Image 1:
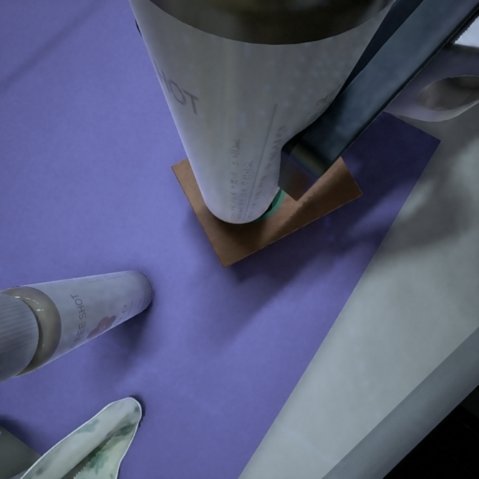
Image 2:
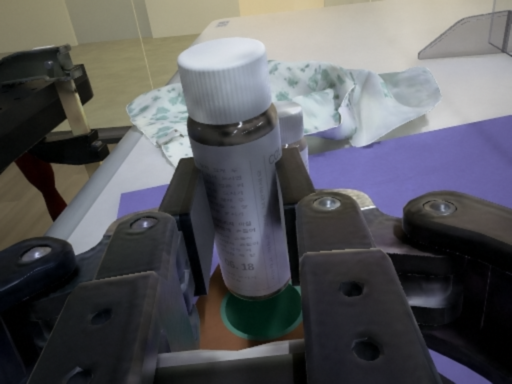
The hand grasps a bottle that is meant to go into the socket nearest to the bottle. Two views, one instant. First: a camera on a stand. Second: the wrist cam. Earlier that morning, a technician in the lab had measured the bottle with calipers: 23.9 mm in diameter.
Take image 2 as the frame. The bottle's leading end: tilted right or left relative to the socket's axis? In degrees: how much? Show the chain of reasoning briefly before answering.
Leading end at (258,275)
50 mm back along its center line: (237,152)
If it were straight, that would be at (239,143)
The difference has a component of 2.6 px left
At about 3.59 px/mm, that's 2.6 / 3.59 = 0.7 mm
Its top leans asin(0.7 / 50) = 1° that way, so its leading end points right
Answer: Right, 1°
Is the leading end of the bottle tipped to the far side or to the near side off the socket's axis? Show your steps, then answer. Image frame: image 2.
Leading end at (258,275)
50 mm back along its center line: (237,152)
If it were straight, that would be at (239,143)
The difference has a component of 7.8 px to the near side
At about 1.49 px/mm, that's 7.8 / 1.49 = 5.2 mm
Its top leans asin(5.2 / 50) = 6° that way, so its leading end points to the far side
Answer: Far side
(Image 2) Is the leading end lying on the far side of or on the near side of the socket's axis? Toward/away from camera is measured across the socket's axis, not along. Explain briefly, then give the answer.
Image 2: leading end at (258,275), socket at (263,304)
Image 1: leading end at (237,192), socket at (247,184)
Let g be the gap along the axis, d the offset away from image 2's camera, and s the offset to the right in image 2
s ≈ -0.4 mm
In image 2 it looks 9.9 mm out along the axis: 0.7 g + 0.72 d = 9.9
In image 1 it looks -2.5 mm out along the axis: 0.31 g - 0.75 d + 0.58 s = -2.5
Solving: g = 7.7 mm, d = 6.2 mm
Answer: Far side
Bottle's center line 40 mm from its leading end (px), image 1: (245,104)
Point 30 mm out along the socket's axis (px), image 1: (248,145)
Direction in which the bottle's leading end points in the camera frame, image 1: [-0.04, 0.14, 0.99]
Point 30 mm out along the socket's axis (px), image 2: (253,234)
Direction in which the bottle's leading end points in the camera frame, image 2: [0.12, 0.79, 0.60]
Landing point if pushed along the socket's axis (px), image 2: (260,291)
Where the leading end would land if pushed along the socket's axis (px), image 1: (238,198)
